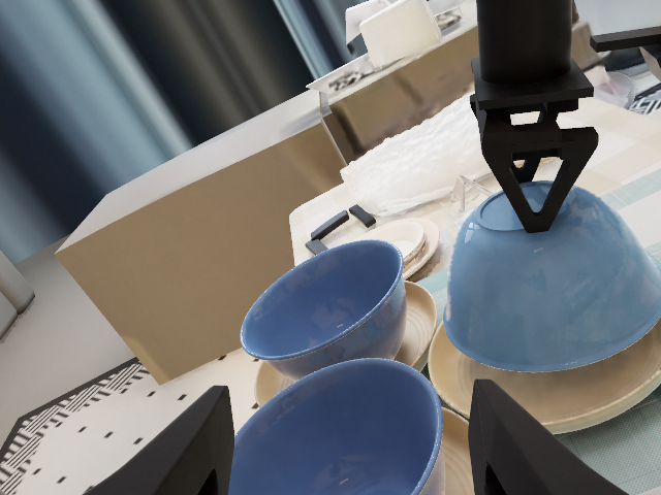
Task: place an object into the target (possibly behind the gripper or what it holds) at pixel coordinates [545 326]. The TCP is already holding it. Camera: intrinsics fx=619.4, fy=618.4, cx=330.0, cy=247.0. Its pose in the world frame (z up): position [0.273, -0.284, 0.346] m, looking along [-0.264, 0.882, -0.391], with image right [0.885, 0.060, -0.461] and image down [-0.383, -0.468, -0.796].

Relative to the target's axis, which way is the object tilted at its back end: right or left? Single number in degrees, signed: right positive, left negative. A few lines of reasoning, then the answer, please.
Lower end at (548, 298)
50 mm back along its center line: (534, 246)
If it were straight, that would be at (526, 248)
The difference has a component of 7.7 px right
At about 1.37 px/mm, that's 7.7 / 1.37 = 5.6 mm
Its back end leans asin(5.6 / 50) = 6° that way, so its lower end points left
So: 6
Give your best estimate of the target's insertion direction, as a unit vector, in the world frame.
[0.00, 0.00, -1.00]
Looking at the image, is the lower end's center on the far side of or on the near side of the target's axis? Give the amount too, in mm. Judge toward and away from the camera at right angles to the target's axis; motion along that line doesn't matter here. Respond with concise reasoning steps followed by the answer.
Lower end at (548, 298), target at (545, 326)
Gap along the axis ≈ 11.7 mm
Pushed straight in, it lands at (552, 309)
Its miss has a component of 13.7 px to the far side
Scale that way ≈ 0.78 px/mm
Offset = 13.7 / 0.78 = 17.6 mm
So: 17.6 mm to the far side
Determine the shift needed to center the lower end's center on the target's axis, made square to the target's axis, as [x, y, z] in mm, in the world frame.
[-10.5, -17.4, 0.0]
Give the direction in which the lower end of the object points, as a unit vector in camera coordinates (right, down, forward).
[0.36, 0.83, 0.43]
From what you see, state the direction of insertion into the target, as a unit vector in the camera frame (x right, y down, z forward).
[0.46, 0.80, 0.39]
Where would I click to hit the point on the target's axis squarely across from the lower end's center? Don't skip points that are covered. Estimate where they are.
(540, 315)
